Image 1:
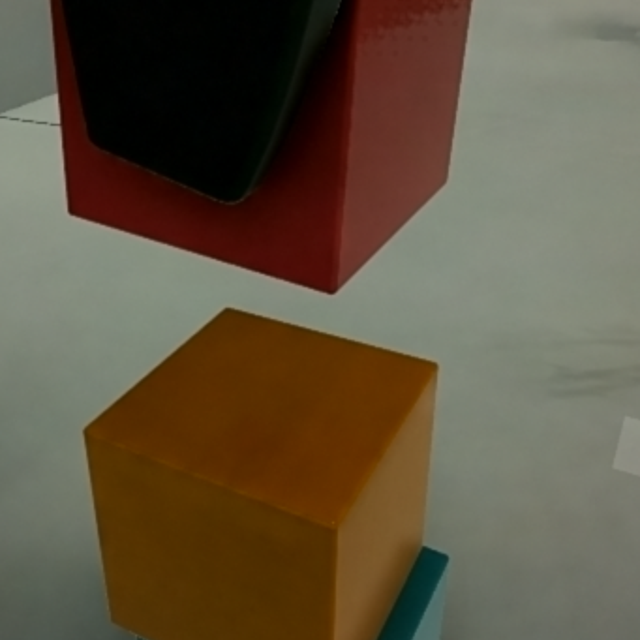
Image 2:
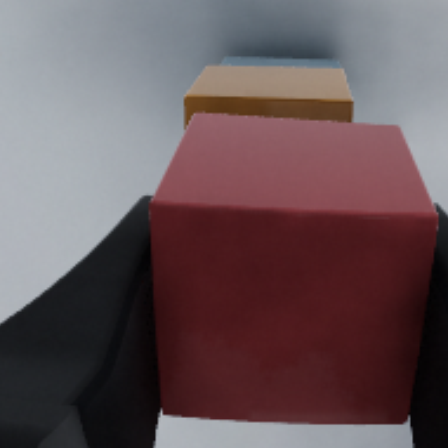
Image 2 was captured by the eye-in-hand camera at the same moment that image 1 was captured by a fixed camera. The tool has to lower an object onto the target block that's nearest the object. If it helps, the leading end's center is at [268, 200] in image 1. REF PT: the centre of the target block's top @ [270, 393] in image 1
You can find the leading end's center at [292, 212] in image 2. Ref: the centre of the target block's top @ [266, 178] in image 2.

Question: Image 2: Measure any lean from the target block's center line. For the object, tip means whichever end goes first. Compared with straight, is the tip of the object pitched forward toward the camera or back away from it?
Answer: The tip is pitched forward toward the camera.
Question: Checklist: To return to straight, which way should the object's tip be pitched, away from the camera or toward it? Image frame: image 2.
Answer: The tip should be pitched 3° away from the camera.
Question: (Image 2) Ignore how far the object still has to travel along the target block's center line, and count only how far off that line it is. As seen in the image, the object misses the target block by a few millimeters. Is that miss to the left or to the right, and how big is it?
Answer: To the right, 6 mm
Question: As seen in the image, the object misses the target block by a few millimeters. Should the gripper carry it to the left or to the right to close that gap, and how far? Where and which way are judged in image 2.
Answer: To the left, 6 mm
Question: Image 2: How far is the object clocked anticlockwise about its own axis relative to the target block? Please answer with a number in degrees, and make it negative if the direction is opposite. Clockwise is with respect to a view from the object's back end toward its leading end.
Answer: -1
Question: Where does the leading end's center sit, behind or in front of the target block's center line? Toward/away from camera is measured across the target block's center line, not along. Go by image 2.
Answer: in front
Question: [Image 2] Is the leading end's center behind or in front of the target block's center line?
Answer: in front
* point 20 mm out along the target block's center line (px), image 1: [268, 276]
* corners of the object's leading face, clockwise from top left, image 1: [65, 217], [223, 134], [448, 185], [334, 300]
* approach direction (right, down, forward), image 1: [0.02, 0.90, 0.44]
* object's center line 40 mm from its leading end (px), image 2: [290, 328]
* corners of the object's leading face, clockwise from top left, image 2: [192, 111], [401, 120], [382, 298], [194, 290]
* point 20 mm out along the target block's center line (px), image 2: [262, 210]
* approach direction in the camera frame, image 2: [-0.01, -0.19, 0.98]
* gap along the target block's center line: 2.8 cm
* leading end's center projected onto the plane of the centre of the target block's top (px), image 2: [294, 166]
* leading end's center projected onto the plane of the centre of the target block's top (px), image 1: [270, 365]
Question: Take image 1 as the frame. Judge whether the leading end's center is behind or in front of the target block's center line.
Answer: behind
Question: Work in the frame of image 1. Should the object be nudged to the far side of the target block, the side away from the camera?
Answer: No
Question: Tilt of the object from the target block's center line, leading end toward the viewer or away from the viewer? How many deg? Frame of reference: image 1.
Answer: away, 1 degree
